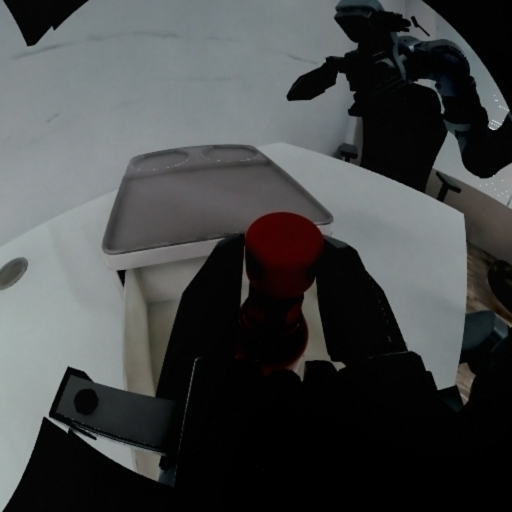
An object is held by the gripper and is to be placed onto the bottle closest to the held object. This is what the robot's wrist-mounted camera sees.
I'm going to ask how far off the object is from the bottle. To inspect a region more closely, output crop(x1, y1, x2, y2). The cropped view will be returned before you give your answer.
crop(240, 200, 370, 330)
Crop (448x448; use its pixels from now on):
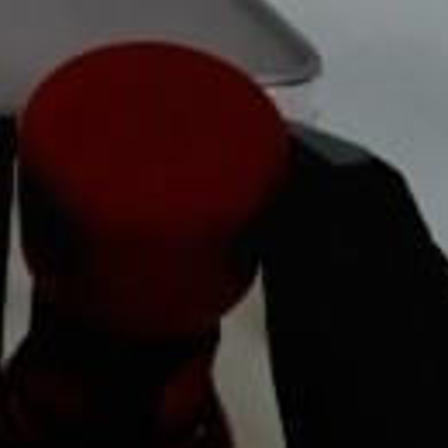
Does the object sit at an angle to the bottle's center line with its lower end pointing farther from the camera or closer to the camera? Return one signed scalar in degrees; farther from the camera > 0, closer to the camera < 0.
+11
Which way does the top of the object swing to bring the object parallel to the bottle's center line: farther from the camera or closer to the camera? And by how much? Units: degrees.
11° farther
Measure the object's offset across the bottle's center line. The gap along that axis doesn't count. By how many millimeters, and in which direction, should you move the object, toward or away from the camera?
6.1 mm toward the camera
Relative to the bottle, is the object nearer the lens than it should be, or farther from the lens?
Farther
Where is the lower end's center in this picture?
x=141, y=235
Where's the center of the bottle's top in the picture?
x=126, y=300
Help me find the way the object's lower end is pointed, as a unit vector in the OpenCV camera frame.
[-0.01, 0.65, 0.76]
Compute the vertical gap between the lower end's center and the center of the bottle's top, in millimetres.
5.7
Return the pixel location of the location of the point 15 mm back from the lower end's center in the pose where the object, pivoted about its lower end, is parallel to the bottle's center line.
x=157, y=138
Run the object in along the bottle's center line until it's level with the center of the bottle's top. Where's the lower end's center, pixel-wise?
x=136, y=268
